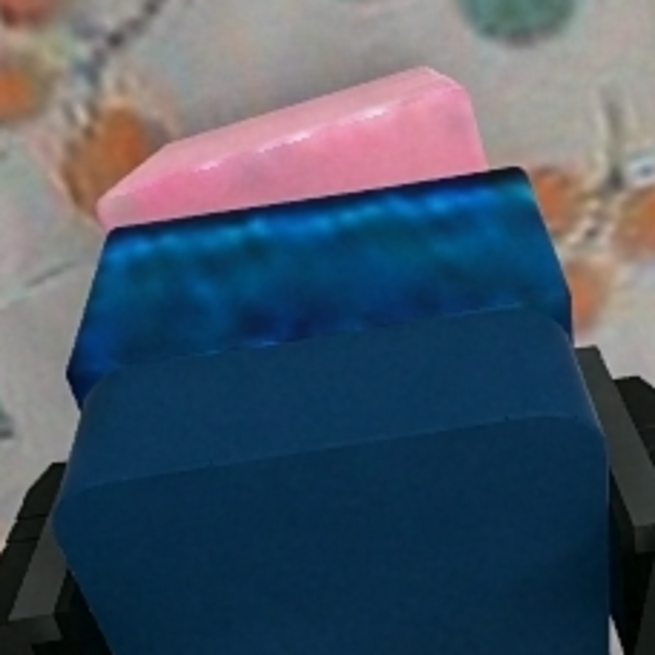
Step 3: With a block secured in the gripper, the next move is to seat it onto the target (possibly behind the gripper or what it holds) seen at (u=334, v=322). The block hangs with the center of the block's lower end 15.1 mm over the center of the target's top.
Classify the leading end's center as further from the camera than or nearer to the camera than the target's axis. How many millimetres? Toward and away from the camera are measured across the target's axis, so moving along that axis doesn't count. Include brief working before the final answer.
Leading end at [347, 347], target at [334, 322]
Gap along the axis ≈ 15.1 mm
Pushed straight on, it lands at [346, 317]
Its miss has a component of 4.5 px nearer to the camera
Scale that way ≈ 5.2 px/mm
Offset = 4.5 / 5.2 = 0.9 mm
=> nearer, 0.9 mm

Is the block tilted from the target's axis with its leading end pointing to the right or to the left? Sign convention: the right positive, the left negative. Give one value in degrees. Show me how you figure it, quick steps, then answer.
Leading end at [347, 347]
30 mm back along its center line: [357, 493]
If it were straight, that would be at [351, 426]
The difference has a component of 4.0 px to the right
At about 7.24 px/mm, that's 4.0 / 7.24 = 0.6 mm
Its rear end leans asin(0.6 / 30) = 1° that way, so its leading end points to the left
=> -1

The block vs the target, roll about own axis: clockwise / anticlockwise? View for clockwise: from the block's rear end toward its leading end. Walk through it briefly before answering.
Across its leading end, its midline runs from [159, 376] to [535, 317]
Matched to the target, that would run from [167, 394] to [532, 298]
So it's rolled about 8° clockwise
=> clockwise

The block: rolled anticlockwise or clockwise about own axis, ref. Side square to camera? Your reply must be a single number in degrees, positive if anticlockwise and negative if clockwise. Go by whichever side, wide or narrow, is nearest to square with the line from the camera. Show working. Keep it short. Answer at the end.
Across its leading end, its midline runs from [159, 376] to [535, 317]
Square to the camera, that would run from [155, 361] to [535, 333]
So it's rolled about 6° anticlockwise
=> 6

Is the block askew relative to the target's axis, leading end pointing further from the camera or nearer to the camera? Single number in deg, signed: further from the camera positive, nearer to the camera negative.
-21

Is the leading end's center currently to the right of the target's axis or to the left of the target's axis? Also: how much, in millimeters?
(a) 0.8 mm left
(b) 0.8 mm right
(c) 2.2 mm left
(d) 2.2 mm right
d

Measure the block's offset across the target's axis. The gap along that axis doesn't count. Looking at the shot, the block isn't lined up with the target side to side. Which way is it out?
Right

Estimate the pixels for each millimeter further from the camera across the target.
5.2

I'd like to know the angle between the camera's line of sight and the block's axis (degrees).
42 degrees

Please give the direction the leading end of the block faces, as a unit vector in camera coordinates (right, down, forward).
[-0.08, -0.50, 0.86]

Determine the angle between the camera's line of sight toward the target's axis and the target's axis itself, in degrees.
19 degrees
